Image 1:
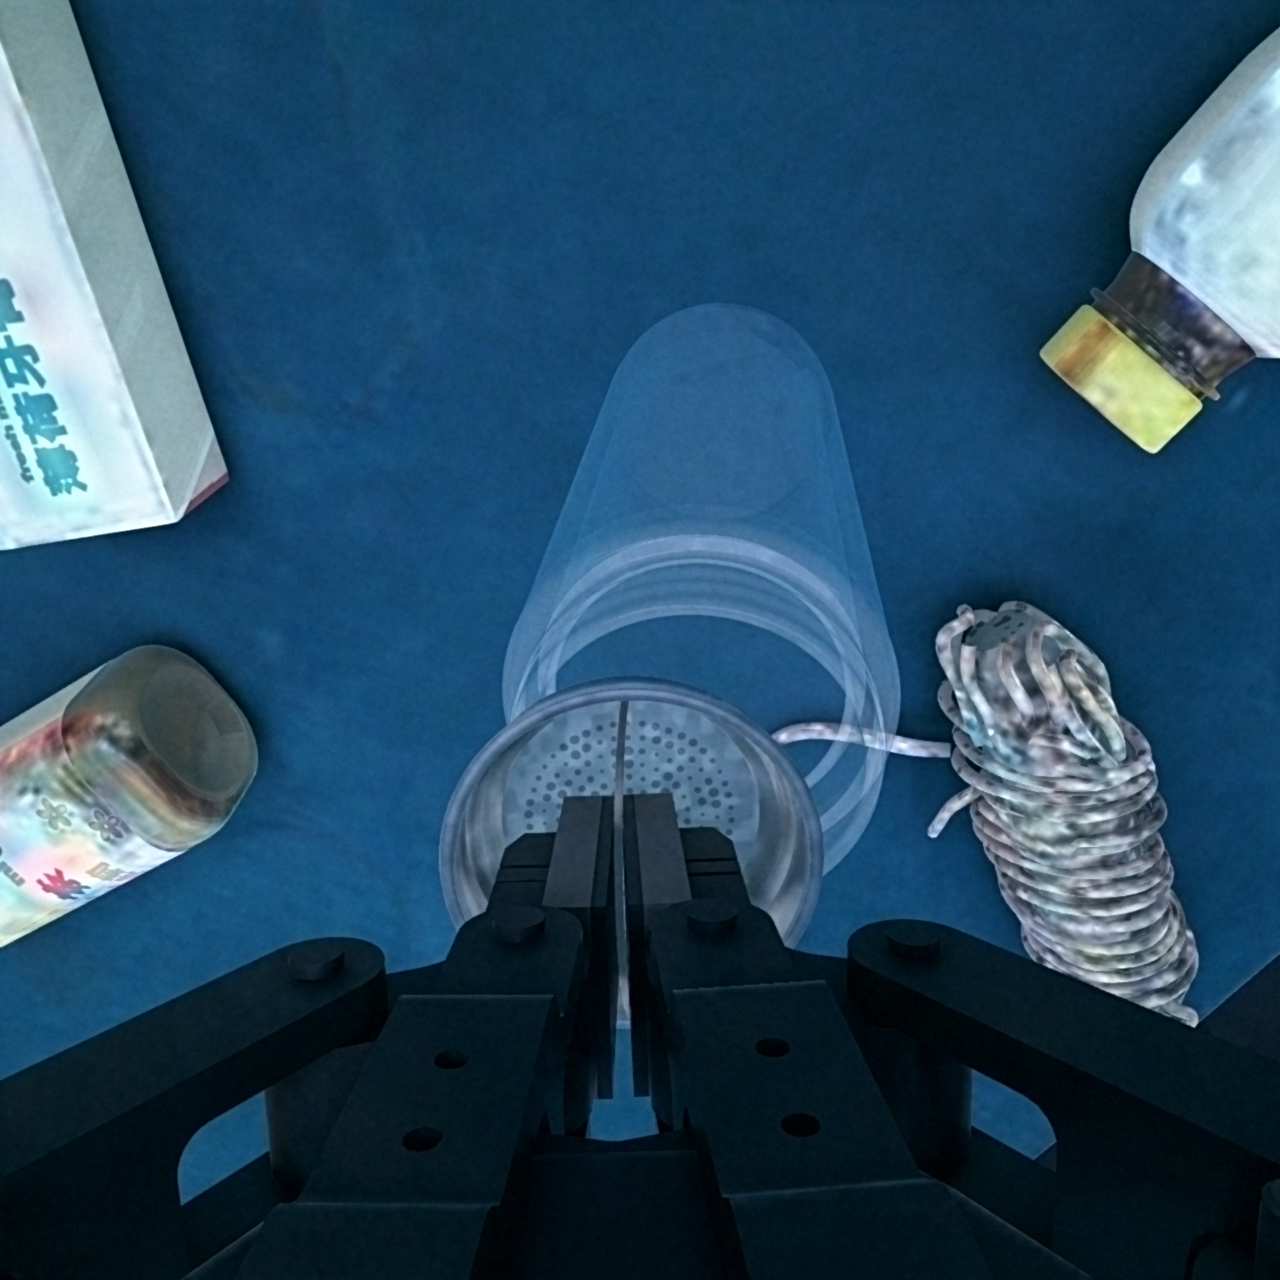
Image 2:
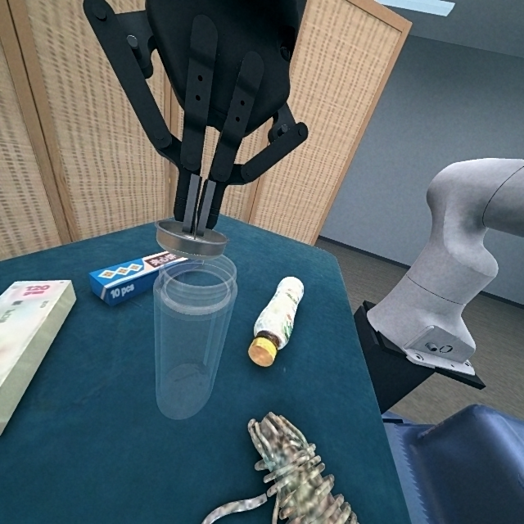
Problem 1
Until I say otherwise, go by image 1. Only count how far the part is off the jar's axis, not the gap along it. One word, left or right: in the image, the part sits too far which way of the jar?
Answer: left
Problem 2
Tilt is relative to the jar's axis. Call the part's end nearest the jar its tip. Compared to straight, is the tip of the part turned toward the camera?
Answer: No
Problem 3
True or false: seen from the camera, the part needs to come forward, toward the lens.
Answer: True
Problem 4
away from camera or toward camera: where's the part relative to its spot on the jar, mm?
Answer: away from camera, 0.9 mm
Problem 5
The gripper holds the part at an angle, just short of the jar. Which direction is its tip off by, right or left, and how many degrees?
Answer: Left, 5 degrees
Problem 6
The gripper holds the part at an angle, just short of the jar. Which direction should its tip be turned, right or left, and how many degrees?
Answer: Right, 5 degrees
